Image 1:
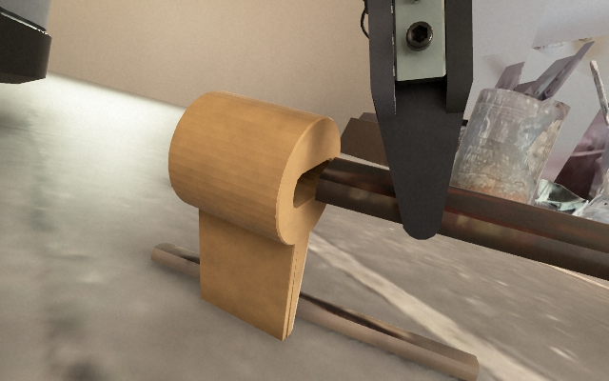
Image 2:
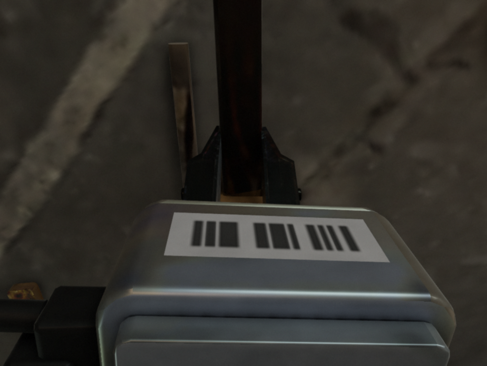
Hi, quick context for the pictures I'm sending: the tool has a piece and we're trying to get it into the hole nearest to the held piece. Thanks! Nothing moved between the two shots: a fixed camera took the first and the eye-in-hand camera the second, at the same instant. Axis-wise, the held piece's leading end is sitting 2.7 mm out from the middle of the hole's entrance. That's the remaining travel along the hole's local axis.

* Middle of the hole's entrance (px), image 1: [312, 182]
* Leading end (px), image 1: [325, 177]
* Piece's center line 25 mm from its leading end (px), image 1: [416, 200]
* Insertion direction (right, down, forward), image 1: [-0.88, -0.30, 0.38]
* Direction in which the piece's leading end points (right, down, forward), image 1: [-0.94, -0.25, 0.22]
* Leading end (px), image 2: [242, 188]
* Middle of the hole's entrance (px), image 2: [244, 191]
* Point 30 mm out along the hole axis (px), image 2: [254, 136]
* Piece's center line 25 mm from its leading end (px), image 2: [241, 142]
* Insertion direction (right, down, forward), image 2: [-0.15, 0.89, 0.43]
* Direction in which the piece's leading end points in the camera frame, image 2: [0.02, 0.88, 0.47]
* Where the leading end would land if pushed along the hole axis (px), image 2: [241, 193]
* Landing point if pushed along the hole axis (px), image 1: [317, 174]

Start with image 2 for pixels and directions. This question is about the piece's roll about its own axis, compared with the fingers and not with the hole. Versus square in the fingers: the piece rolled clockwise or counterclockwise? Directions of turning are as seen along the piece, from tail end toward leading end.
Counterclockwise

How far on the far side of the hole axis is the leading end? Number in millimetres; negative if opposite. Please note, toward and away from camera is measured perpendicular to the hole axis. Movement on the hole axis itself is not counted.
-2.5

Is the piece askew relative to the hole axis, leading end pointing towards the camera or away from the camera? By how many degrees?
3 deg away

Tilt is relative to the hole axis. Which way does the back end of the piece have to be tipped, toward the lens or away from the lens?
Away from the lens

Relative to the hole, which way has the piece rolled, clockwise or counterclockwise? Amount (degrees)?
1 deg counterclockwise

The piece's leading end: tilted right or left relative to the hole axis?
Right

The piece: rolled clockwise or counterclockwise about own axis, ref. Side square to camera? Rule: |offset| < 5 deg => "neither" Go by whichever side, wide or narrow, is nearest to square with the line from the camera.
Counterclockwise

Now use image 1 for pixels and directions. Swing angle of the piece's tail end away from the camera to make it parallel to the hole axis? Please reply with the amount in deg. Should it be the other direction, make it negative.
-10

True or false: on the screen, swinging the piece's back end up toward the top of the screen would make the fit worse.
True

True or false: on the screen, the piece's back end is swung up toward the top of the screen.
True
